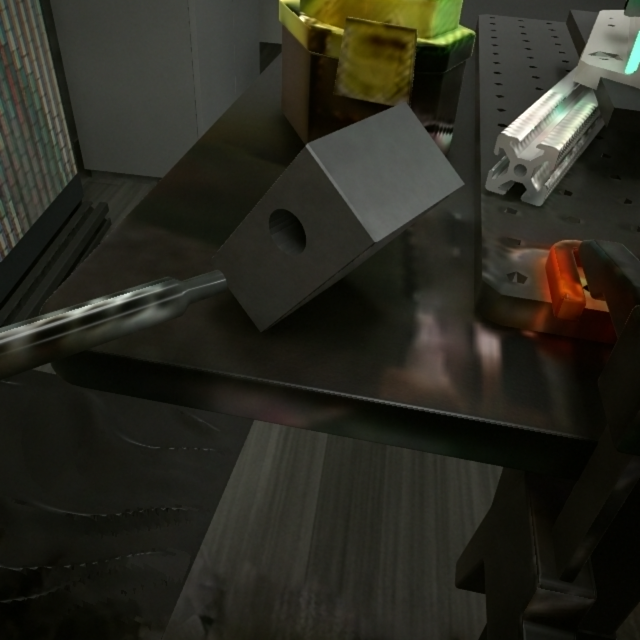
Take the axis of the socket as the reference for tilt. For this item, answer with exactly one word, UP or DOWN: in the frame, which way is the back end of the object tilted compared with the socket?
UP
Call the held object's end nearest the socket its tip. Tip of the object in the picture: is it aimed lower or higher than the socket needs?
lower
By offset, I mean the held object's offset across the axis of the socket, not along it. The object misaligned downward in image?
Yes
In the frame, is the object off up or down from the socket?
down
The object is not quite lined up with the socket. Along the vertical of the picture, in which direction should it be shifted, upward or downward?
Upward
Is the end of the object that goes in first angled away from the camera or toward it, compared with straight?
toward
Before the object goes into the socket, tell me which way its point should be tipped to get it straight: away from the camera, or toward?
Away
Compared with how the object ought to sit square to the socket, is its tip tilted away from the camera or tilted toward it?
Toward it
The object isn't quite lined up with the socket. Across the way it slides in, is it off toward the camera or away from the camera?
toward
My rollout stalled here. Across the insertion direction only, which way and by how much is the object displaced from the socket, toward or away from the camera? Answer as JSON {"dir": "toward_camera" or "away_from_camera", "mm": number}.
{"dir": "toward_camera", "mm": 1.4}
